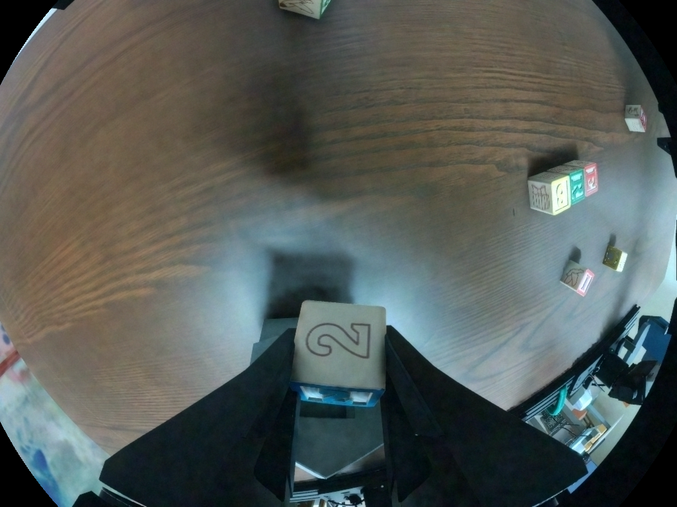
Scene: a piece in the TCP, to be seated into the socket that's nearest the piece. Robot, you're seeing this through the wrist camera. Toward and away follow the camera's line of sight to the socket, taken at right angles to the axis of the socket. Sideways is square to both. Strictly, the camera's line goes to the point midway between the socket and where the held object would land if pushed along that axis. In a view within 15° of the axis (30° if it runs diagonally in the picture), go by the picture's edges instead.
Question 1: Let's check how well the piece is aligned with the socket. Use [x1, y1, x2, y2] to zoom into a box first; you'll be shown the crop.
[270, 330, 440, 500]
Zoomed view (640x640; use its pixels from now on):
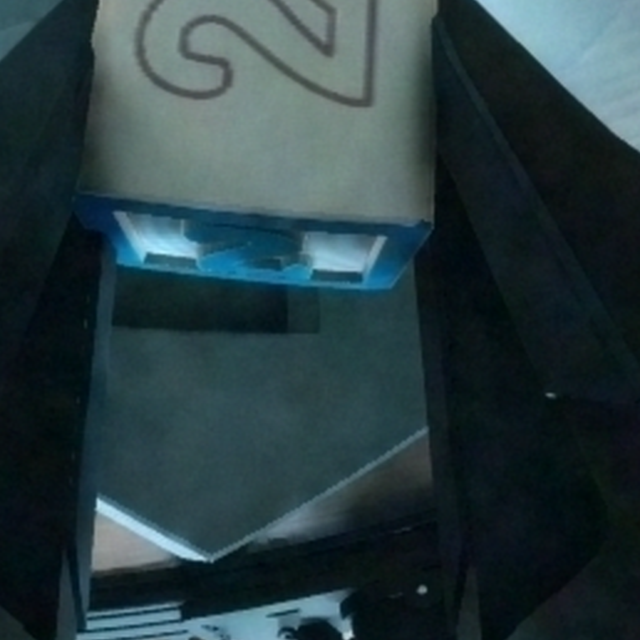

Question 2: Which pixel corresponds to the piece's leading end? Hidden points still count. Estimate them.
(261, 152)

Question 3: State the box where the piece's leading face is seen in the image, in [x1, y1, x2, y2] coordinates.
[108, 20, 399, 291]

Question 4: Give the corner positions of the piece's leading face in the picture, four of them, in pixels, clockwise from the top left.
(150, 20), (399, 42), (388, 291), (108, 264)

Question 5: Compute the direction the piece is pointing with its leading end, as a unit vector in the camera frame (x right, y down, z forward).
[0.00, 0.69, 0.72]

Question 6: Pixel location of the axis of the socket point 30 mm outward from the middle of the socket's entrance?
(255, 153)

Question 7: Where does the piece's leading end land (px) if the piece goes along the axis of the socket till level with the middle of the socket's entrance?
(204, 244)

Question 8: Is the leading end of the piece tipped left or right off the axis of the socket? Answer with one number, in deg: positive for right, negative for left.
9

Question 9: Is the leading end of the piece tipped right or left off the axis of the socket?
Right

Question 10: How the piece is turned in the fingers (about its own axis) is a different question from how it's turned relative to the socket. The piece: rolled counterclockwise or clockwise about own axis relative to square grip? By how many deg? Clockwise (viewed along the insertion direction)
7° clockwise

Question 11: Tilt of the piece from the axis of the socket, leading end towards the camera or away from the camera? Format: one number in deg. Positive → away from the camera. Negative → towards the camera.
10

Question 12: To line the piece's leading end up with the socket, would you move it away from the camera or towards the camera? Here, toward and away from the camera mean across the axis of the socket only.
Away

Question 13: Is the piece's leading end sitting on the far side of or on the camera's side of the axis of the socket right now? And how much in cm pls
0.25 cm to the camera's side

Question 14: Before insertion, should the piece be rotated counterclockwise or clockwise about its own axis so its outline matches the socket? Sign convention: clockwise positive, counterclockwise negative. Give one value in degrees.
-7

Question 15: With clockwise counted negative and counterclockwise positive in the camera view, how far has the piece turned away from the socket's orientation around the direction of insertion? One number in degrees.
-7°

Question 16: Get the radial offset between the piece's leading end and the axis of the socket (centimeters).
0.26
